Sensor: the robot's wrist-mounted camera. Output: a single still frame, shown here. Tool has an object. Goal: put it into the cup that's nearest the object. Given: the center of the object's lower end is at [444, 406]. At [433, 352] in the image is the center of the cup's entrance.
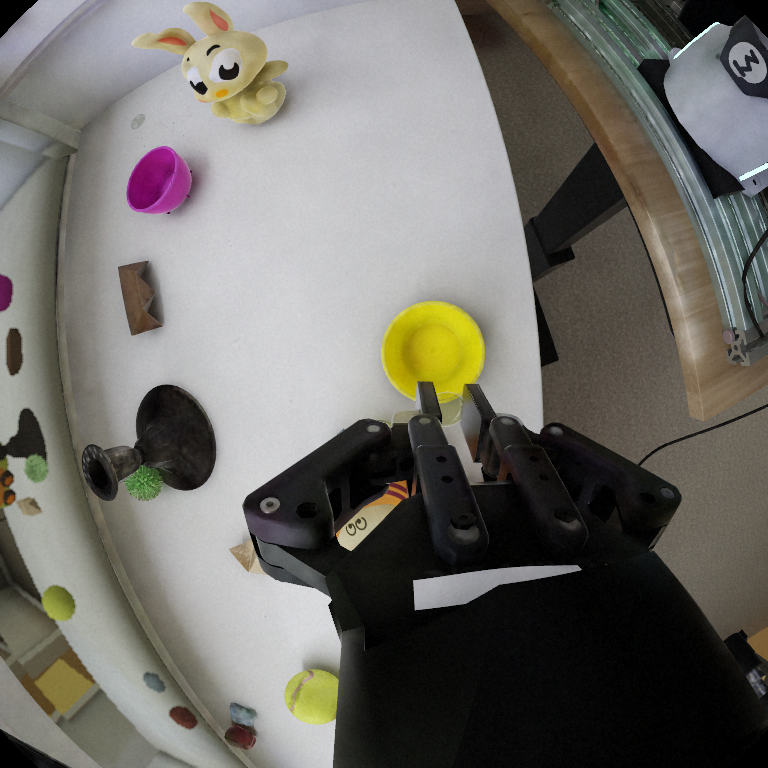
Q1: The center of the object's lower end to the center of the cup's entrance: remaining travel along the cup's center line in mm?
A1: Unclear from nearly end-on: roughly 9 to 30 mm. A side view would help.
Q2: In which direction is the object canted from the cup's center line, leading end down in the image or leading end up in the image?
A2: Up
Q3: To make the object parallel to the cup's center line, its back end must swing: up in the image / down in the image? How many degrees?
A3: 24.3 deg up
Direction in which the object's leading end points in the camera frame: [0.01, -0.53, 0.85]
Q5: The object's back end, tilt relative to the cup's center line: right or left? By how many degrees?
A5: 6.1 deg right
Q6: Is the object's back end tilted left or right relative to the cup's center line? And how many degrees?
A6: 6.1 deg right
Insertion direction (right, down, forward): [0.13, -0.13, 0.98]
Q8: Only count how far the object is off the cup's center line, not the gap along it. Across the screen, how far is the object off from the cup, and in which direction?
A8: 6.1 mm to the right
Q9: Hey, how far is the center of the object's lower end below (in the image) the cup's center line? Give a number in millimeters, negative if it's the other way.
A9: 25.3
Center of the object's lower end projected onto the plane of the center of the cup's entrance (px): [443, 397]
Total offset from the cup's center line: 26.0 mm
